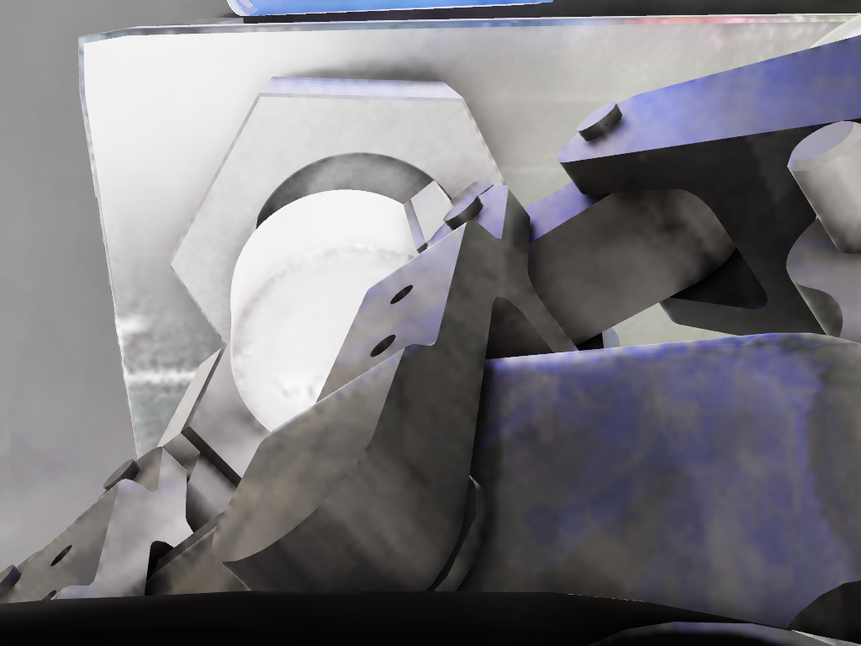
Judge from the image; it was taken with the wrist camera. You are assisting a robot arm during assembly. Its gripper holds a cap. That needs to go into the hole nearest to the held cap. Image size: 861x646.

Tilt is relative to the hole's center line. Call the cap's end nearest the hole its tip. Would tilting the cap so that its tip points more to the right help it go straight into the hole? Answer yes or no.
yes
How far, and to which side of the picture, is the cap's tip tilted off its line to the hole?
4° to the left
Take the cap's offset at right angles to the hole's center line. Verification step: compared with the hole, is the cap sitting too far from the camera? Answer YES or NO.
YES
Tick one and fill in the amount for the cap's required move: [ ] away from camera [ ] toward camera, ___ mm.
Toward camera, 4.3 mm
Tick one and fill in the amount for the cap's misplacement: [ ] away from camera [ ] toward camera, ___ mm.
Away from camera, 4.3 mm
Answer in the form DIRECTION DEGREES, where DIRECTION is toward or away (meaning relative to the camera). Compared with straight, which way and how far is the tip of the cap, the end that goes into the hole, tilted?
toward 5
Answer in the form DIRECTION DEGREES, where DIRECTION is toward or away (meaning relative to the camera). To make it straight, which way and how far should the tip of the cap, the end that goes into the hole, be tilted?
away 5
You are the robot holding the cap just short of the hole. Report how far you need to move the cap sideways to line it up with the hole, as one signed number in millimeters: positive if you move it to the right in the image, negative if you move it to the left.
+3.3 mm
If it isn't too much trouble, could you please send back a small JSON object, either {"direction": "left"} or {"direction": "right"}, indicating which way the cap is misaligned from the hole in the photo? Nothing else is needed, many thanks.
{"direction": "left"}
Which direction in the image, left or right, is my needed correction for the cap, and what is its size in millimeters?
Right, 3.3 mm
